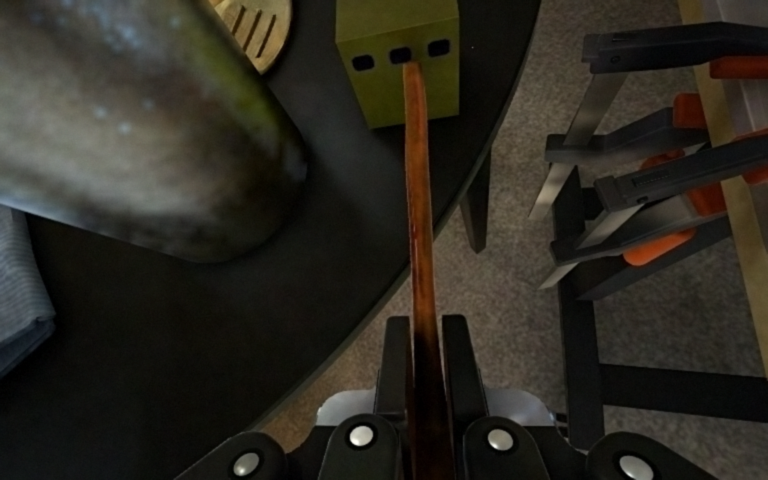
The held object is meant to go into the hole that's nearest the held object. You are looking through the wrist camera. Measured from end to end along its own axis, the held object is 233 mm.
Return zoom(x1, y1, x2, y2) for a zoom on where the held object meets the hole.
zoom(340, 10, 470, 140)
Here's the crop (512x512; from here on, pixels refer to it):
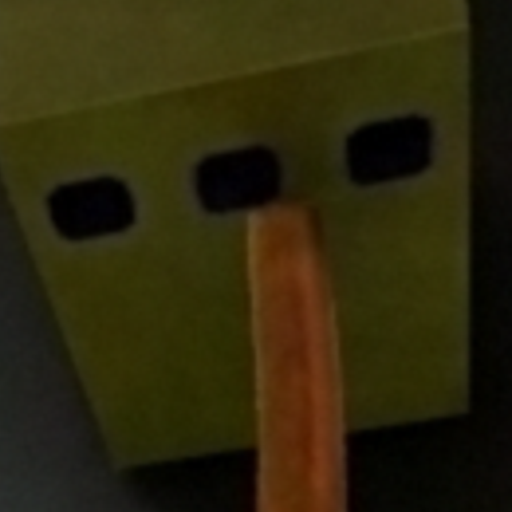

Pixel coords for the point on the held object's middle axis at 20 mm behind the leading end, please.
(291, 334)

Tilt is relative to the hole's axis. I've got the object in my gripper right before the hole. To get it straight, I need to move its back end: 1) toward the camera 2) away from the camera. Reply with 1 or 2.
2

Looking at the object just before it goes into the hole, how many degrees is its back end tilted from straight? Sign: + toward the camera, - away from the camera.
+7°

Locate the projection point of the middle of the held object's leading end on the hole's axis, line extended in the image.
(240, 233)

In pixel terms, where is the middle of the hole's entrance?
(237, 180)

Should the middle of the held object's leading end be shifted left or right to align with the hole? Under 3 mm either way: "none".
left

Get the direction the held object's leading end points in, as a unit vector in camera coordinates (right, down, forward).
[0.00, -0.89, 0.46]

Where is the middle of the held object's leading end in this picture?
(284, 223)

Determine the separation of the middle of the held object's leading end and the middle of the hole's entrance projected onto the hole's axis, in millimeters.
8.9

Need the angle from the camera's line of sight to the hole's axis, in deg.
42

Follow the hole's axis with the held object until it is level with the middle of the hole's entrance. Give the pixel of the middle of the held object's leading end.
(281, 170)

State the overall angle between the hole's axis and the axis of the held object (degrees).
8
